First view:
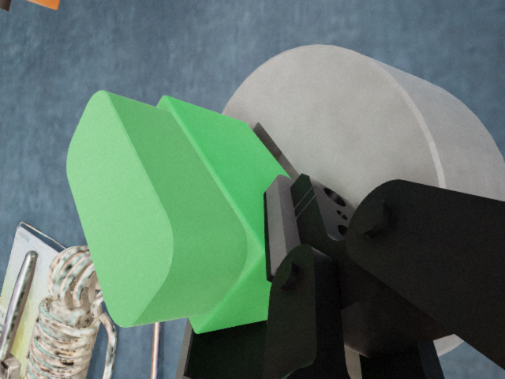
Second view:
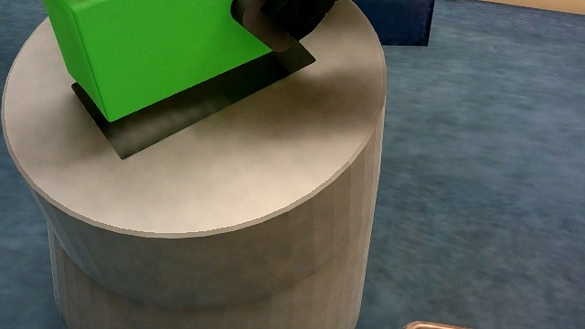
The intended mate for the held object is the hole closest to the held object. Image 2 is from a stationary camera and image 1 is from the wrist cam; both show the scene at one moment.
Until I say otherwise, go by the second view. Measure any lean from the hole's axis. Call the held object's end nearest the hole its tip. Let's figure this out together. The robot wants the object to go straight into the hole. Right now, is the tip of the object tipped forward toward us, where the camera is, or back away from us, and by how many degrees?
Forward toward us, 11 degrees.
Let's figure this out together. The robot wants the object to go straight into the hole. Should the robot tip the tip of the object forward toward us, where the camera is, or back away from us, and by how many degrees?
Back away from us, 11 degrees.
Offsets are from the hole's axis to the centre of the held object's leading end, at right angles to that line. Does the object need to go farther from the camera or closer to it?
Closer to the camera, by 1.2 mm.
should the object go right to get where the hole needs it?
yes
